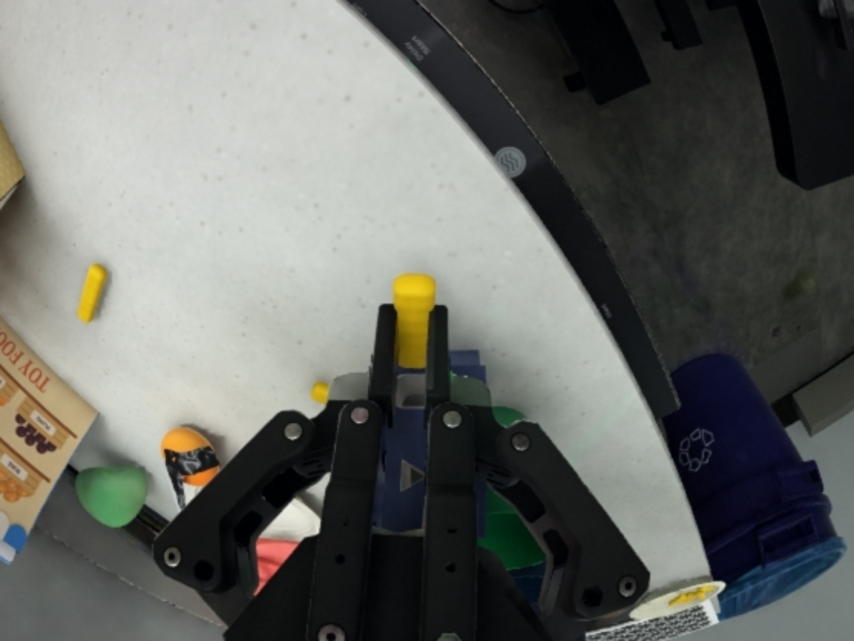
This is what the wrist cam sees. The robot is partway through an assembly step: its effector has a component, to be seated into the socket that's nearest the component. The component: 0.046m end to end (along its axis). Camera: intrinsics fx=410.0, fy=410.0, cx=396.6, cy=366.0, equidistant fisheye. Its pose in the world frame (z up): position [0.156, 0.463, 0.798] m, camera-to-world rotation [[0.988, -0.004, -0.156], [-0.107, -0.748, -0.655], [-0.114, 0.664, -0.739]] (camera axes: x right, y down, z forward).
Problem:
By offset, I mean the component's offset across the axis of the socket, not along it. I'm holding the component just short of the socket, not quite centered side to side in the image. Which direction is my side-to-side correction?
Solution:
Leftward.
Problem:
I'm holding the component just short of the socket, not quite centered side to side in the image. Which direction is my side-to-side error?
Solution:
Rightward.
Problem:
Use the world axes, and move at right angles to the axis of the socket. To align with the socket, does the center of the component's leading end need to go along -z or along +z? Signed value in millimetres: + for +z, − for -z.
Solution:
9.8
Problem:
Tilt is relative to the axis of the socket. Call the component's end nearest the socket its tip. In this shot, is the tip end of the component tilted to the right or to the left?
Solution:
It's tilted to the left.
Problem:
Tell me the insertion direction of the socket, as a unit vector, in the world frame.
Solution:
[0.00, -0.88, -0.48]
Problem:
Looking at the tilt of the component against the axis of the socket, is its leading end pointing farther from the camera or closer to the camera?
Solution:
Closer
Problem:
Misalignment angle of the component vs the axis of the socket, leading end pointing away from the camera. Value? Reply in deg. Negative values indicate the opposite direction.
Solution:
-10
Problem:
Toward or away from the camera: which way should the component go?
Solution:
Toward the camera
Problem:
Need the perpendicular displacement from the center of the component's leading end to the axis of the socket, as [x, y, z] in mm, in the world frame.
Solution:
[0.3, -5.3, 9.8]
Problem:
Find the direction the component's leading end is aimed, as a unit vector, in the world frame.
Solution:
[-0.11, -0.96, -0.26]
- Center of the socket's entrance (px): (413, 390)
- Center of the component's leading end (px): (413, 361)
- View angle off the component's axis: 34°
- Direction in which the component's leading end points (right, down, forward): [0.02, 0.55, 0.84]
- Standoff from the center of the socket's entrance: 3.7 mm
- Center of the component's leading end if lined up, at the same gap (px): (412, 388)
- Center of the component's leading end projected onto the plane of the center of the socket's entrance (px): (414, 364)
